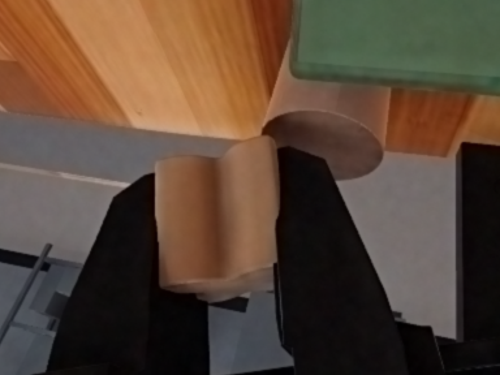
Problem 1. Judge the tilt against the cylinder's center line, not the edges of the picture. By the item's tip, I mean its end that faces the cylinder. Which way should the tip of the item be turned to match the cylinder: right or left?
Right

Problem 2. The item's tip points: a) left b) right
a

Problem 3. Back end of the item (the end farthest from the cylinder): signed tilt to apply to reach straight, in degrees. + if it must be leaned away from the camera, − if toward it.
-2°

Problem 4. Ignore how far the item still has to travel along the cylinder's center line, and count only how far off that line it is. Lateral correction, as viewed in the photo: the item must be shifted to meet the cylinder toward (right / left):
Right

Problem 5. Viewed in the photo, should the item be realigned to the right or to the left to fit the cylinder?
Right

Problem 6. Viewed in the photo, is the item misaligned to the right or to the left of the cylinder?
Left
